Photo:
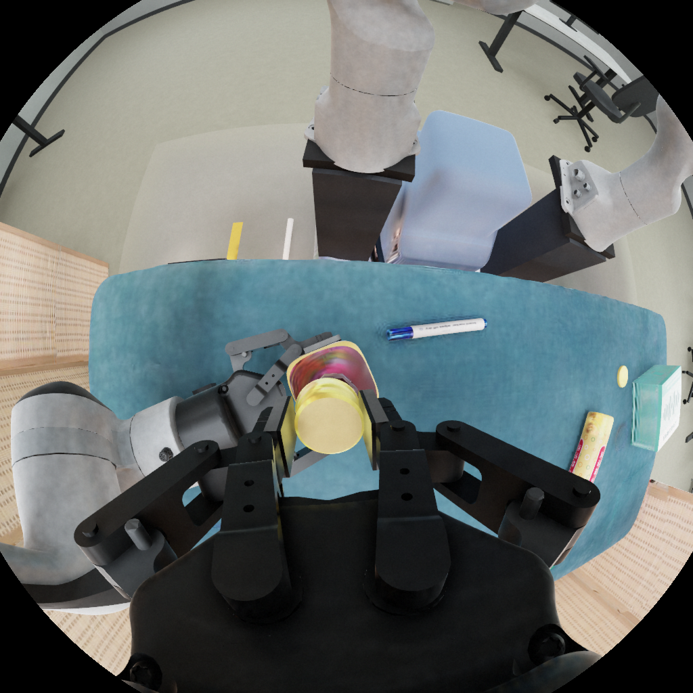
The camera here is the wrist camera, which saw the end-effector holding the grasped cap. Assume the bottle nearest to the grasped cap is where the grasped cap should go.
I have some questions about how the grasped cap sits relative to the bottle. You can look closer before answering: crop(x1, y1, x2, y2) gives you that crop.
crop(240, 320, 370, 450)
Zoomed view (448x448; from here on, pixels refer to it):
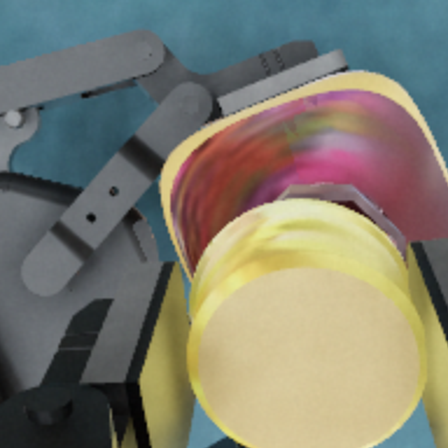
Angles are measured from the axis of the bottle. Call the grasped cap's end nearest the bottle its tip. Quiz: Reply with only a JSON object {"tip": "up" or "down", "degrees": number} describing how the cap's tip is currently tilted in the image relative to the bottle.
{"tip": "up", "degrees": 11}
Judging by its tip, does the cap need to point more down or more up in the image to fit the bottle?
down
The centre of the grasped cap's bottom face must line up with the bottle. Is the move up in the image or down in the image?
up
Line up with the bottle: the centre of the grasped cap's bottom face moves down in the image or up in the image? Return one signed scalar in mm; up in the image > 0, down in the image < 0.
+3.2
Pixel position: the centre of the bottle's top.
(323, 273)
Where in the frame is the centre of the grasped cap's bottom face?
(301, 302)
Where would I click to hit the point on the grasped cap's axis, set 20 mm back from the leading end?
(304, 358)
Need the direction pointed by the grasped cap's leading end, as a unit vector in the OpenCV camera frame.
[-0.08, -0.16, 0.98]
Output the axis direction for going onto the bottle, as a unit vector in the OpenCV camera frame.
[-0.07, 0.03, 1.00]
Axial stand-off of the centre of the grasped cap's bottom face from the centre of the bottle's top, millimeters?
Hard to tell from nearly end-on: roughly 5 to 21 mm. A look from the side would settle it.
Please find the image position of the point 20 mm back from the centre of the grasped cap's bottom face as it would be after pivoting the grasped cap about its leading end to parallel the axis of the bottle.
(301, 331)
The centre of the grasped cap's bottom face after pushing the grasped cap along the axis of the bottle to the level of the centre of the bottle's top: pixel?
(301, 293)
